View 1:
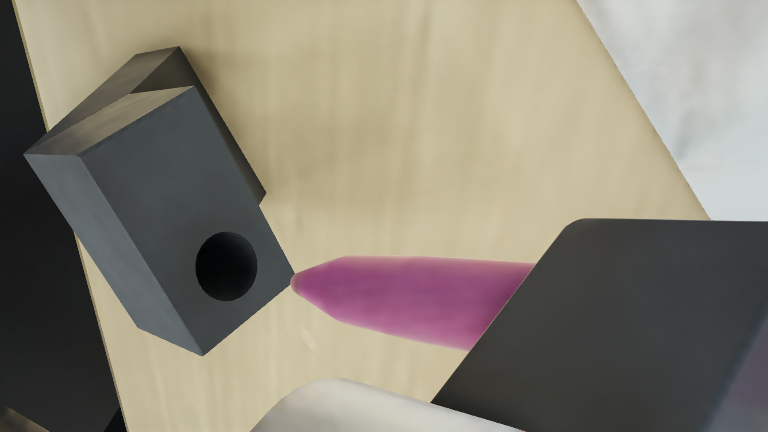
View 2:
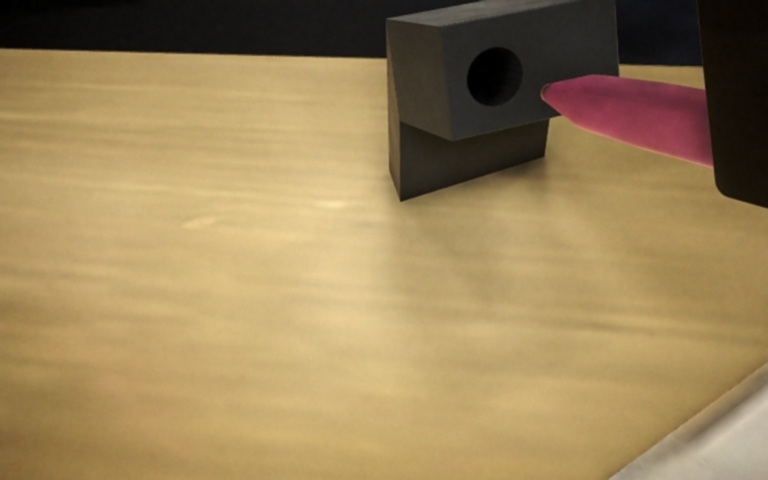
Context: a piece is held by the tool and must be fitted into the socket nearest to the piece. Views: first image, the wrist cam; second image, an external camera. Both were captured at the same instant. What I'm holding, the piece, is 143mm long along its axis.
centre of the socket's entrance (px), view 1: (227, 266)
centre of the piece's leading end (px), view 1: (296, 282)
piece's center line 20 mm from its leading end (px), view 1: (380, 293)
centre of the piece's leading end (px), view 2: (546, 92)
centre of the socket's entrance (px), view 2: (495, 76)
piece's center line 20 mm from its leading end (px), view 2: (616, 107)
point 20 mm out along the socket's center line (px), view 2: (547, 89)
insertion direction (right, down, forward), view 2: [-0.36, -0.25, 0.90]
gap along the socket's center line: 20 mm
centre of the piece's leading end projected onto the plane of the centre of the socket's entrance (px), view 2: (493, 79)
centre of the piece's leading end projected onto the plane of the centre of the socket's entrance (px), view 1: (230, 266)
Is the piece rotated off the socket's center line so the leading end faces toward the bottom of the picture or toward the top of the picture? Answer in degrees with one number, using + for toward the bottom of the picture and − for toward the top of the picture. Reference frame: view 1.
3
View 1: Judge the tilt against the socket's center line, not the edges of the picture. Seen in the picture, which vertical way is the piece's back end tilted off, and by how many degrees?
Up, 3°
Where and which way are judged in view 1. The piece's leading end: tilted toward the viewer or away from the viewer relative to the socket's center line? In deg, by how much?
2 degrees away
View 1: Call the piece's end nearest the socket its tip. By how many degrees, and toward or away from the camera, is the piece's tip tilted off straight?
2 degrees, away from the camera.
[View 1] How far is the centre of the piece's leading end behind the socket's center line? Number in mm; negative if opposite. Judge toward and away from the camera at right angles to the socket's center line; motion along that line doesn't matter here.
1
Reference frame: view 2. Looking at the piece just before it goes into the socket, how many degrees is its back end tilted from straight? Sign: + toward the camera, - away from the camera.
-4°
